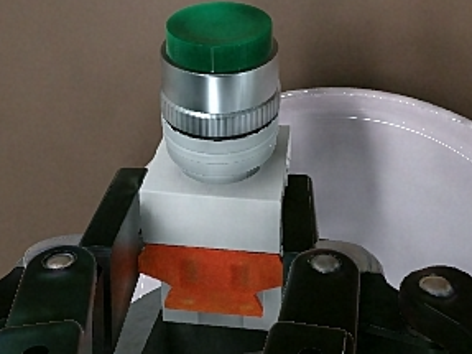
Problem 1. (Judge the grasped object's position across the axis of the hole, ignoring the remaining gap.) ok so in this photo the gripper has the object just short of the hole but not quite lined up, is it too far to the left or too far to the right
too far to the right

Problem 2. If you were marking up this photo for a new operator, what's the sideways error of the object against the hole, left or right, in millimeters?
Right, 4.5 mm

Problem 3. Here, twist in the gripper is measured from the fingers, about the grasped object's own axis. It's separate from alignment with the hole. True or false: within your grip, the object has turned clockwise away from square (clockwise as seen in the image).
True

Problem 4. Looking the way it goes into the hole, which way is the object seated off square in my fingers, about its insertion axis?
Clockwise

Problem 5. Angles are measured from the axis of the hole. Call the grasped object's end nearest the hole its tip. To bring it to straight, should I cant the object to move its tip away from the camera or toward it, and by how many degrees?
Tip toward the camera, 21°

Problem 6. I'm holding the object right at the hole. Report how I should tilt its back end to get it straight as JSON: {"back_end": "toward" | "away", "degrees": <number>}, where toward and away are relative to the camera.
{"back_end": "away", "degrees": 21}

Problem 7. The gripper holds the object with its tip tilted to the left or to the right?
The tip is tilted to the left.

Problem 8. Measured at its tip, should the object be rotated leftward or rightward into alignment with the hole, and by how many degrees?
Rightward, 6°

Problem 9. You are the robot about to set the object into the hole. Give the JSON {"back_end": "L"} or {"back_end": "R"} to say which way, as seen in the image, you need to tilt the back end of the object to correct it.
{"back_end": "L"}

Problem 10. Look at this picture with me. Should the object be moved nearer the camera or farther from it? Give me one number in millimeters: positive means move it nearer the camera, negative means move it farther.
-14.6 mm

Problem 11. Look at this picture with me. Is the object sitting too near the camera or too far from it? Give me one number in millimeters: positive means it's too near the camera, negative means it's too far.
+14.6 mm

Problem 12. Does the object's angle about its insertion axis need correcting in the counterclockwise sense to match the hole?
Yes.

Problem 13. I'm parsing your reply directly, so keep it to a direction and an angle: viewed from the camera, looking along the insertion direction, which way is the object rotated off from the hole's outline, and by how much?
clockwise 3°

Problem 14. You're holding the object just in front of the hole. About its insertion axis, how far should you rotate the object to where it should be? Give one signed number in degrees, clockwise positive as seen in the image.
-3°
